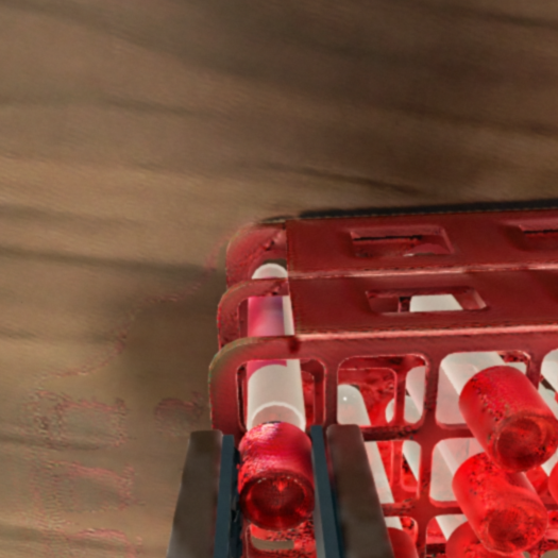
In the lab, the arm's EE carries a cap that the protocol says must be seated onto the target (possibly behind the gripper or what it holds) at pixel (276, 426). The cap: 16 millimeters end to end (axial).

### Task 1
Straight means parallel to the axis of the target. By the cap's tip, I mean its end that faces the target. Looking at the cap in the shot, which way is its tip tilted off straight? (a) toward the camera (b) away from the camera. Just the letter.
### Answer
b

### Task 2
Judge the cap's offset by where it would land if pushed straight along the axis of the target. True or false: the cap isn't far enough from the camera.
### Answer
False

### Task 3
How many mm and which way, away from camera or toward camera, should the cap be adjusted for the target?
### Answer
5 mm toward the camera.
